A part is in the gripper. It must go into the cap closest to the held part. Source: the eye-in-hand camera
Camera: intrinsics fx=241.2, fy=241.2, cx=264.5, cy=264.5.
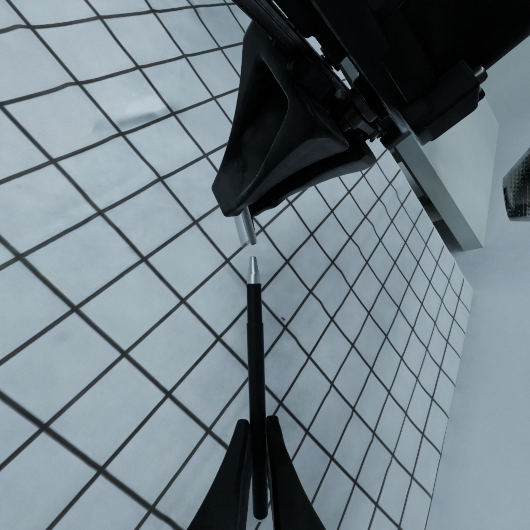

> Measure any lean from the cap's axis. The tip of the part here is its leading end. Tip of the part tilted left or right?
Right
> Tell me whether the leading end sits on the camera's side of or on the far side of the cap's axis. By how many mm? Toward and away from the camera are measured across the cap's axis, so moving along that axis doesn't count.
Can't tell exactly from this view: somewhere between 10.0 mm to the camera's side and 6.0 mm to the far side. I'd look again from closer, or from another side.
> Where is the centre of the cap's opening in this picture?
(249, 244)
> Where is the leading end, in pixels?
(252, 256)
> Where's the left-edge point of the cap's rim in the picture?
(241, 246)
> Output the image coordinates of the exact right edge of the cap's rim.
(257, 242)
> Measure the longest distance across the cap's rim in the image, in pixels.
16 px
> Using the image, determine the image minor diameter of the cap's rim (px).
3 px
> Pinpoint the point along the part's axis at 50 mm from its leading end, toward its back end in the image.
(255, 347)
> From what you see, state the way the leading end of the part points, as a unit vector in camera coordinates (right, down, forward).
[-0.03, -1.00, 0.09]
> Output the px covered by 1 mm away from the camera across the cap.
0.3
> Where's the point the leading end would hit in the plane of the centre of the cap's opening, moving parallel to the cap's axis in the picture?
(249, 244)
